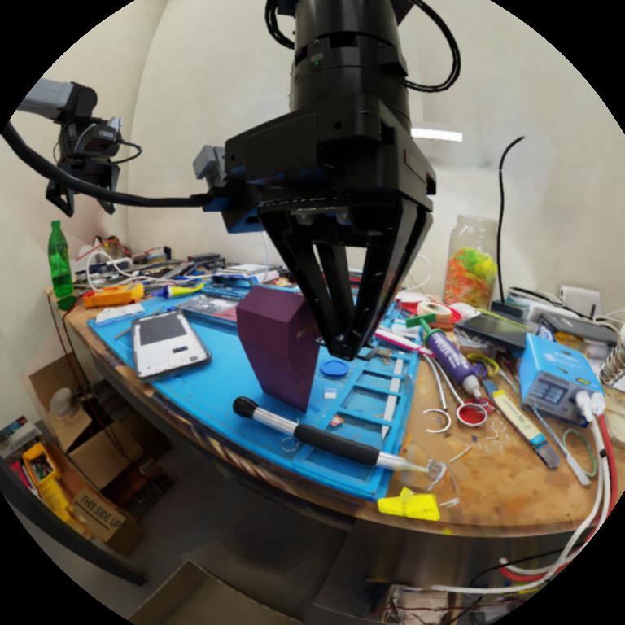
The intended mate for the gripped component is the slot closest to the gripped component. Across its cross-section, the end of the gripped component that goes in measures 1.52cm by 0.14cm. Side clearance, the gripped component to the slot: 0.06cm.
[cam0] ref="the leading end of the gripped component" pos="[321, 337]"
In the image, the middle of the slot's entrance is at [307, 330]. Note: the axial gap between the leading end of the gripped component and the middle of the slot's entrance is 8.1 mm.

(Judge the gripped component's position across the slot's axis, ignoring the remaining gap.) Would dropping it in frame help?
No
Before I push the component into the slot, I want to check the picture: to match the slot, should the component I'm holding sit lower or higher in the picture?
higher
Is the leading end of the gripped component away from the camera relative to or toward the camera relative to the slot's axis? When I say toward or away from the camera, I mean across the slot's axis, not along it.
Away
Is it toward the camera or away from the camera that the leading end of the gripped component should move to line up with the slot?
Toward
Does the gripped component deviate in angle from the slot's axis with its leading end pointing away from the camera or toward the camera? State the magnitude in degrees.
Away, 1°
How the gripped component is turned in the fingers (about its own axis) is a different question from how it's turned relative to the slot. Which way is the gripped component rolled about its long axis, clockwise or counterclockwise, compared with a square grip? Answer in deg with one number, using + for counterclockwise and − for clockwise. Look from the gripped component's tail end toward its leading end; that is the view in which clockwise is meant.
-1
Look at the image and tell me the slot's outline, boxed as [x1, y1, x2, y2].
[298, 323, 315, 337]
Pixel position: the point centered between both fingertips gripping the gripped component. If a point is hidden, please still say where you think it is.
[347, 347]
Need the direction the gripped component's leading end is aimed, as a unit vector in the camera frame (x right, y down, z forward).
[-0.82, -0.22, 0.53]
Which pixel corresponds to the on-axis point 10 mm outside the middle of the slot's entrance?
[321, 334]
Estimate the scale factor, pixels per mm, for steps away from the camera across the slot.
0.9
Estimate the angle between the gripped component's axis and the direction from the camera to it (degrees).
61°
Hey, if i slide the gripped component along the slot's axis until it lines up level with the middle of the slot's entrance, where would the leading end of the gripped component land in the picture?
[309, 334]
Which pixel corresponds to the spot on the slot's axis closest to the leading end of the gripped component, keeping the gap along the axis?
[319, 333]
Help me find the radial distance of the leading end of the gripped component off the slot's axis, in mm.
4.5 mm
